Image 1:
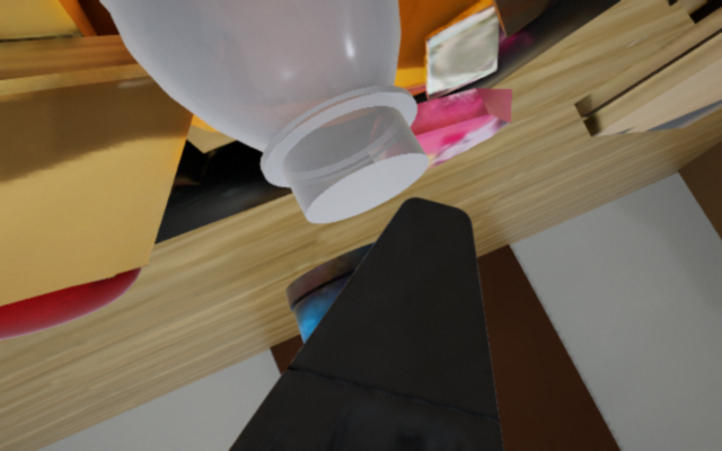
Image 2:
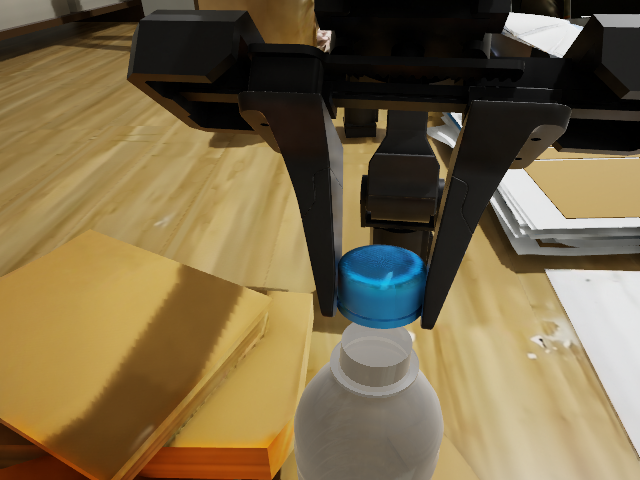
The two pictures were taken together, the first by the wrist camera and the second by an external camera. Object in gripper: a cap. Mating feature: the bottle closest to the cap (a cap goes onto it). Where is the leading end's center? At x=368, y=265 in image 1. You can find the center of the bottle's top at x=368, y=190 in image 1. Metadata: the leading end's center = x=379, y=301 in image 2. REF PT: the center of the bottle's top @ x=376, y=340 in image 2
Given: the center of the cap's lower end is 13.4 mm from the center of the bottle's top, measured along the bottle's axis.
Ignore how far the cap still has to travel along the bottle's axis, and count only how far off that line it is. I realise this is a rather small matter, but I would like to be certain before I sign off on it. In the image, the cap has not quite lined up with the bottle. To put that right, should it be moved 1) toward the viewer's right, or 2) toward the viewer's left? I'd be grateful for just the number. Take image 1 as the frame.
1

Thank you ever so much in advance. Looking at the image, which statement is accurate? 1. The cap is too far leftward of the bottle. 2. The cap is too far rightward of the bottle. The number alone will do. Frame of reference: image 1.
1

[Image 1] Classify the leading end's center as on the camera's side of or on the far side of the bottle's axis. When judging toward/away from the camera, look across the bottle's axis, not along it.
camera's side

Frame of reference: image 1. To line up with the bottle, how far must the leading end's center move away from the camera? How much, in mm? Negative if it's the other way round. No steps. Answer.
1.8

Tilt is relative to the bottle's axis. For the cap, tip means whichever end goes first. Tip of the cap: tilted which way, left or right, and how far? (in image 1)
5° to the right

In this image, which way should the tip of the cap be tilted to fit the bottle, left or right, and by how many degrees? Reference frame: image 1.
Left, 5 degrees

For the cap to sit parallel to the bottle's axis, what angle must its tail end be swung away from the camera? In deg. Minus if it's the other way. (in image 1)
1
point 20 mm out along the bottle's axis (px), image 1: x=414, y=284
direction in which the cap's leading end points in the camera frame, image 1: [-0.33, -0.90, 0.27]
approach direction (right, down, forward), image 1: [-0.42, -0.87, 0.25]
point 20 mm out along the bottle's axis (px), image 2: x=378, y=298
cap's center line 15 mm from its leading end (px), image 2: x=381, y=266
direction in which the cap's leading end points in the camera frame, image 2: [0.02, 0.89, 0.46]
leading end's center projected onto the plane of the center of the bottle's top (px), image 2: x=378, y=328
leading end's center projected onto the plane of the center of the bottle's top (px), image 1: x=338, y=201
